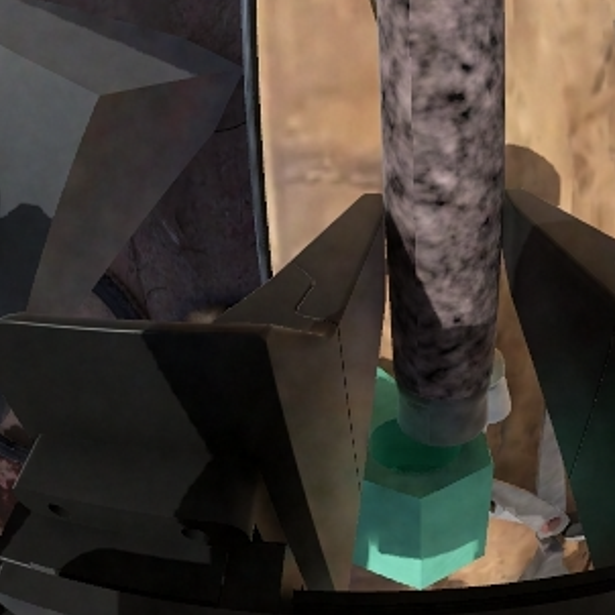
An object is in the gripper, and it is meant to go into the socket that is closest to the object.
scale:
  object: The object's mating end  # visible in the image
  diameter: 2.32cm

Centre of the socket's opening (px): [414, 442]
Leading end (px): [442, 417]
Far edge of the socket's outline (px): [415, 415]
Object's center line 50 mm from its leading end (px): [443, 233]
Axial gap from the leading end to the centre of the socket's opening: 8.3 mm
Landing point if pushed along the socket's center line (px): [441, 442]
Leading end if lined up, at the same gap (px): [414, 417]
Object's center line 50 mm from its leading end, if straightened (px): [443, 224]
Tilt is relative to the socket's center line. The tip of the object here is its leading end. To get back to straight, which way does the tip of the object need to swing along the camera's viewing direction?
Toward the camera
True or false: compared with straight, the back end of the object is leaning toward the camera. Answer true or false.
true
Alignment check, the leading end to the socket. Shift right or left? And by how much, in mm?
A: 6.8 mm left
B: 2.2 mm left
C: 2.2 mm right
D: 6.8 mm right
A
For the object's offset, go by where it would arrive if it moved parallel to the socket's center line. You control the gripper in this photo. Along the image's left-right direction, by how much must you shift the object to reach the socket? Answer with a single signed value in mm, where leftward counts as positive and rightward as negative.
+6.8 mm
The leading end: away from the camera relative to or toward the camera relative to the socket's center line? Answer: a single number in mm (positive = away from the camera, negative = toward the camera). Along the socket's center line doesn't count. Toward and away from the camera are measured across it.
-0.1
